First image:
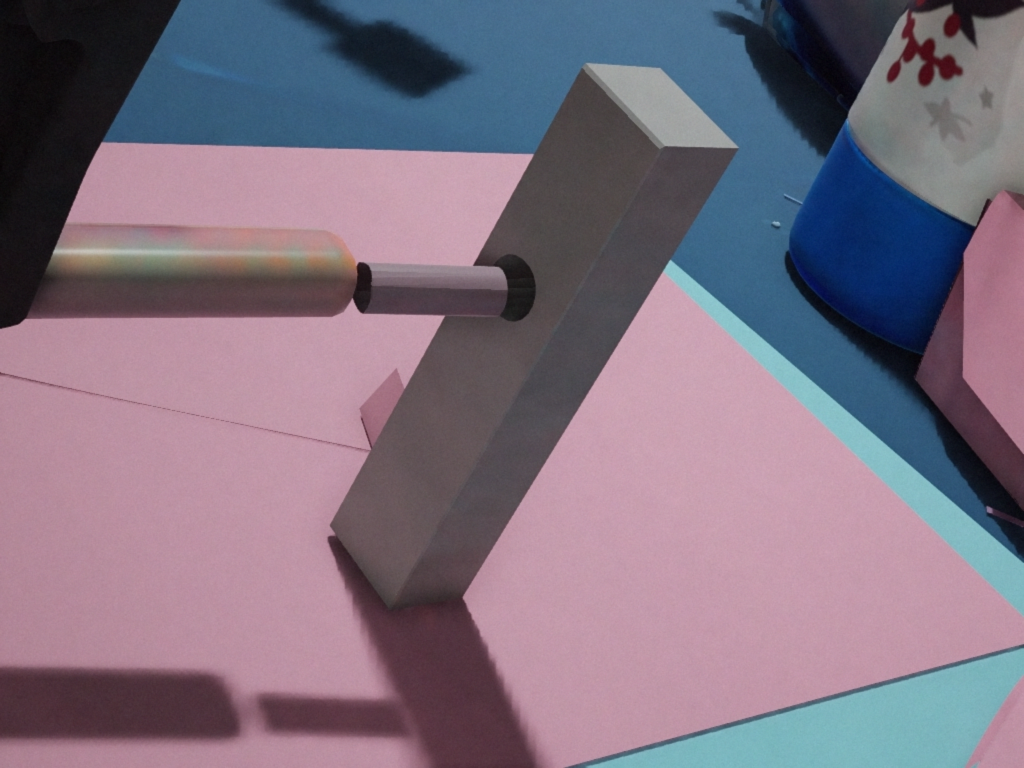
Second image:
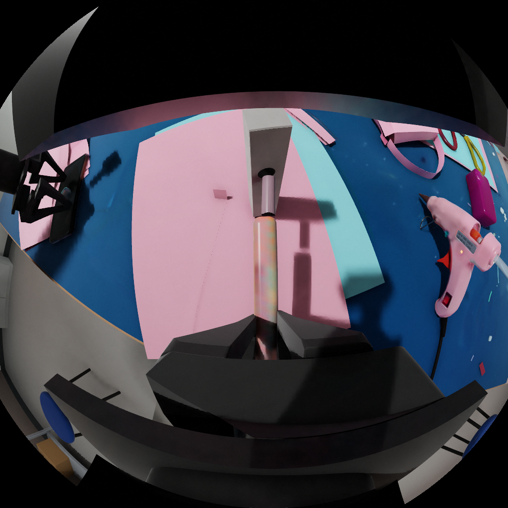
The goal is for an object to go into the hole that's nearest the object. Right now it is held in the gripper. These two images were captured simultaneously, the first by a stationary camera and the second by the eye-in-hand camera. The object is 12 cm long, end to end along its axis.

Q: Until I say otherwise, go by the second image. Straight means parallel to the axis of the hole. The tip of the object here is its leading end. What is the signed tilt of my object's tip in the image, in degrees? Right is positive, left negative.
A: 13°
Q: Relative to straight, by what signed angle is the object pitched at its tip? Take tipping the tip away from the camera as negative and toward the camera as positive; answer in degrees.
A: +5°
